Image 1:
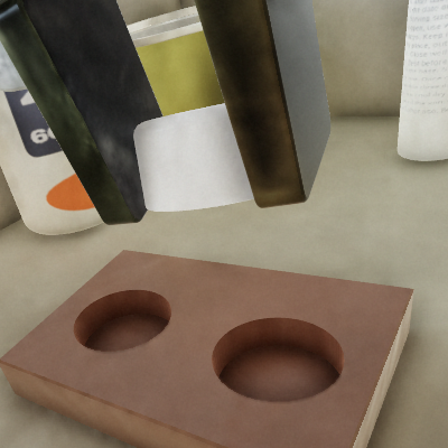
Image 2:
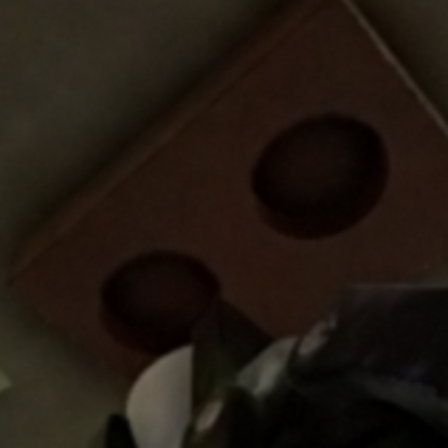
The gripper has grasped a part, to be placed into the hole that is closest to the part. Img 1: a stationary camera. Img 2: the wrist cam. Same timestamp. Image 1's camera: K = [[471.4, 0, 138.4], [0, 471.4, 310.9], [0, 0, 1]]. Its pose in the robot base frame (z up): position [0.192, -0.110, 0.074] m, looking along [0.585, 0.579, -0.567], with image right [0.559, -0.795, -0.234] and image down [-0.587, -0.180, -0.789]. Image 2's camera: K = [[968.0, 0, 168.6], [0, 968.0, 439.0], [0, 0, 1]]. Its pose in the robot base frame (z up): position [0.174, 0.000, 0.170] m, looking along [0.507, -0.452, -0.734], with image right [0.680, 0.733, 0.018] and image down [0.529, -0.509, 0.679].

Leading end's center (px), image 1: (214, 195)
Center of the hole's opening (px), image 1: (275, 355)
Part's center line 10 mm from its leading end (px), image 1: (207, 135)
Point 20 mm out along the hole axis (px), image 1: (267, 275)
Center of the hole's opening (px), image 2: (159, 304)
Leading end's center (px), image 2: (193, 393)
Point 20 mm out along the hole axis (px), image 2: (160, 365)
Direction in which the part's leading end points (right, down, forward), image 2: [-0.27, -0.72, 0.64]
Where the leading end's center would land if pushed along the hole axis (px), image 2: (187, 280)
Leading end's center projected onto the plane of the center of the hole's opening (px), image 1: (238, 348)
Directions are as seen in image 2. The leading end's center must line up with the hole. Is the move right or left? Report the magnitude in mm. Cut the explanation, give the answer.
Left, 5.8 mm
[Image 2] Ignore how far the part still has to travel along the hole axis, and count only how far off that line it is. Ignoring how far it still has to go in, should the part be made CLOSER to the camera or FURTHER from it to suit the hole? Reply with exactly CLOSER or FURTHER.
FURTHER
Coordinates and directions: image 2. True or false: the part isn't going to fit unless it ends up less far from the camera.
False
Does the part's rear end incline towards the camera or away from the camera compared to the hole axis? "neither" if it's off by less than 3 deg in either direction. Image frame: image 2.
Away
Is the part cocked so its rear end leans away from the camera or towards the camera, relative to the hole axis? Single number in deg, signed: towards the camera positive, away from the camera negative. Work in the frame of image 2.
-6
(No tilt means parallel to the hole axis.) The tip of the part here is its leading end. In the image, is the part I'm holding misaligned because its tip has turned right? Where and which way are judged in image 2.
No
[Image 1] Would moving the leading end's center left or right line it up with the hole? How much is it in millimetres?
Right, 7.3 mm
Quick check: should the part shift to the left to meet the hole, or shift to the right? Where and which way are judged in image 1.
It should shift to the right.
